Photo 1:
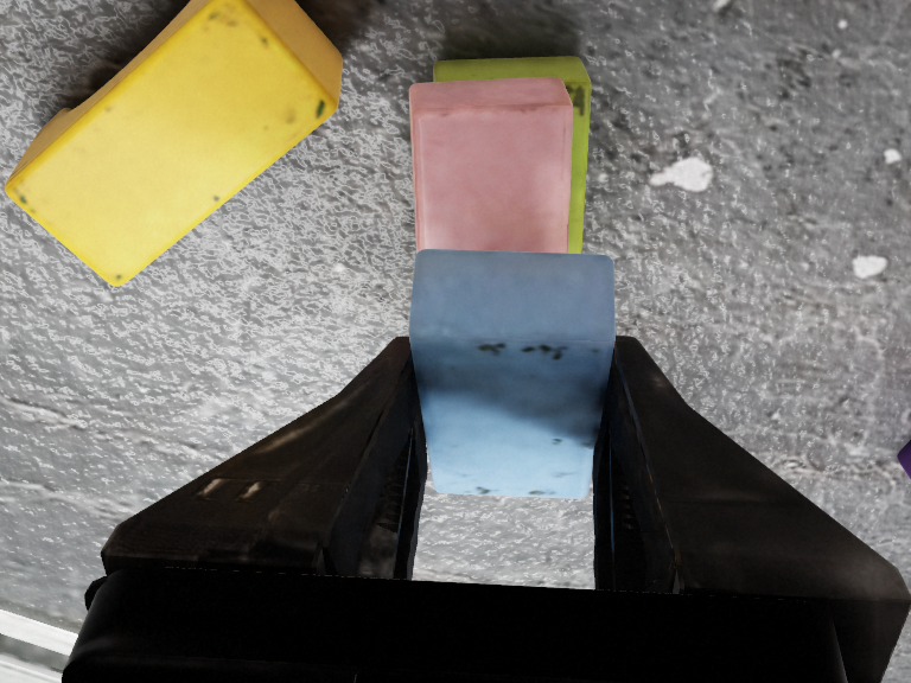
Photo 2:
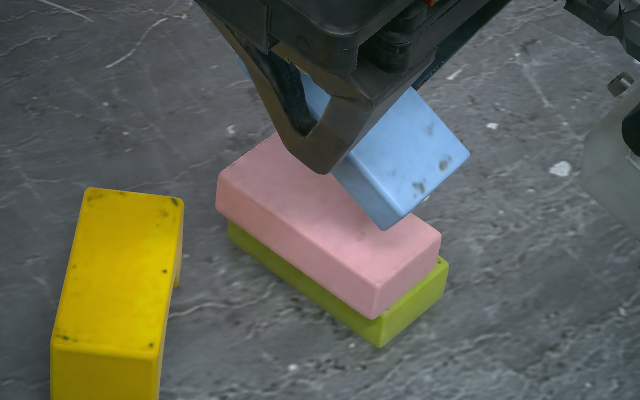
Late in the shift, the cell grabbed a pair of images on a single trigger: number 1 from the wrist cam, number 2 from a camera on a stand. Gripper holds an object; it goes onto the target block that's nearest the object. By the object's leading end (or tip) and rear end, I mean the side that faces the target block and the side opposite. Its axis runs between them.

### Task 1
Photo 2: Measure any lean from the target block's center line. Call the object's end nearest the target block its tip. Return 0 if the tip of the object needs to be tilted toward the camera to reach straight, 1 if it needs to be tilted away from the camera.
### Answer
0

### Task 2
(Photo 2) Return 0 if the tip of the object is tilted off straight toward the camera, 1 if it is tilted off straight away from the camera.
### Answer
1

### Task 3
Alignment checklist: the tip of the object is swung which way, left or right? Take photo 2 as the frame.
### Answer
left

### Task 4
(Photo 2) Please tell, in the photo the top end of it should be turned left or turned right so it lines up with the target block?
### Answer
left

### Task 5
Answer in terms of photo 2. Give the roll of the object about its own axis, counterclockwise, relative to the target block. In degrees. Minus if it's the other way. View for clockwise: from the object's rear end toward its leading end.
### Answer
1
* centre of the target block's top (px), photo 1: (494, 255)
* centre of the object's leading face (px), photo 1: (513, 348)
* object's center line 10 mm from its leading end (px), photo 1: (511, 402)
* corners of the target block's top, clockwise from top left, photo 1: (410, 110), (575, 102), (565, 378), (424, 387)
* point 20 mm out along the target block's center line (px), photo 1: (505, 310)
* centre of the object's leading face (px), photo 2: (342, 118)
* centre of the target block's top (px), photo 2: (329, 202)
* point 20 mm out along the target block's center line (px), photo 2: (337, 152)
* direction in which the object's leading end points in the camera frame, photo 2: [-0.35, 0.30, 0.89]
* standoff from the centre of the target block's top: 3.3 cm
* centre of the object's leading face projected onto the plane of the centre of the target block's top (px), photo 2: (329, 202)
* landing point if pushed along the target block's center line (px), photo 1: (494, 255)

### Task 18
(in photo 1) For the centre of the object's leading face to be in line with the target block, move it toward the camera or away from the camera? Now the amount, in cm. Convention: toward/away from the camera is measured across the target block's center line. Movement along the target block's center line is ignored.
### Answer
0.0 cm
